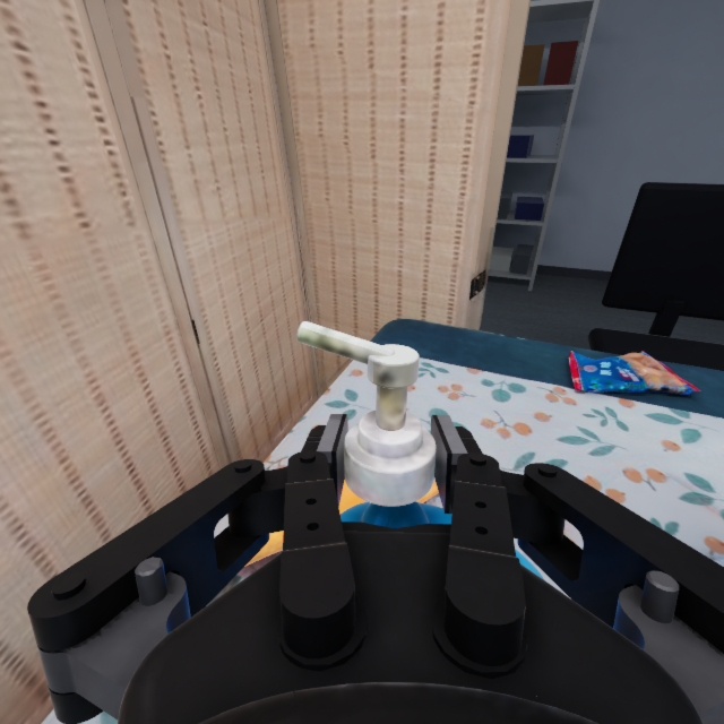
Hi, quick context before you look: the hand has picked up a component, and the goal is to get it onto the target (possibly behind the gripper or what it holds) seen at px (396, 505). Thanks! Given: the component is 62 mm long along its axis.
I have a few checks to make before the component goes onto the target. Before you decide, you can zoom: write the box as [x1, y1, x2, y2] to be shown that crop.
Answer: [290, 350, 490, 550]
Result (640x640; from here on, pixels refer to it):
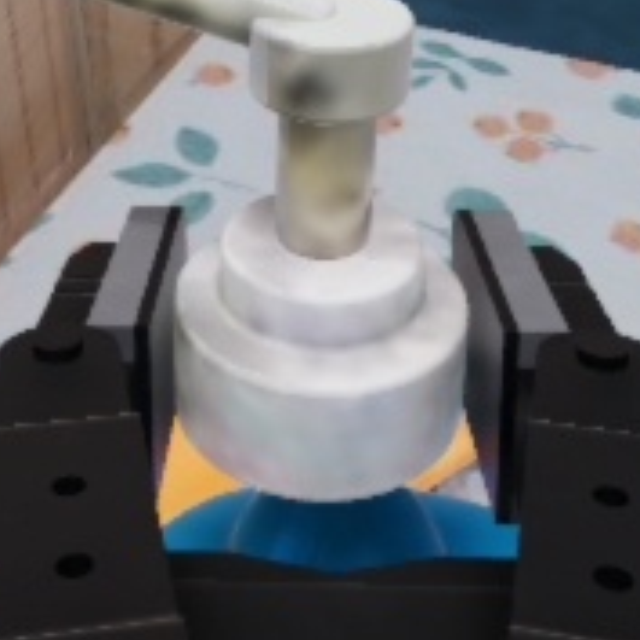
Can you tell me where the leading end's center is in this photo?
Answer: [315, 398]
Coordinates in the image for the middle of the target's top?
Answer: [341, 498]
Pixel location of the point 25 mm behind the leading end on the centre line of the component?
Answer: [323, 230]
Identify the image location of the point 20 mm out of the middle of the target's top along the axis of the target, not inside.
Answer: [347, 393]
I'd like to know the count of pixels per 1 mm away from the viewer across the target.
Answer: 6.2
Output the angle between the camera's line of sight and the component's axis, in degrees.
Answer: 50
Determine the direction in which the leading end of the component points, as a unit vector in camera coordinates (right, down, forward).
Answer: [-0.01, 0.91, 0.41]
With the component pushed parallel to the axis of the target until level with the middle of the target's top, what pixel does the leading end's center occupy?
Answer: [311, 496]
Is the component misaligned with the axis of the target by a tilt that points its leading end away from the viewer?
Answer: No
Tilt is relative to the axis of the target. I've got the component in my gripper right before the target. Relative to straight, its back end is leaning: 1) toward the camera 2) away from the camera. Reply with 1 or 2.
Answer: 2
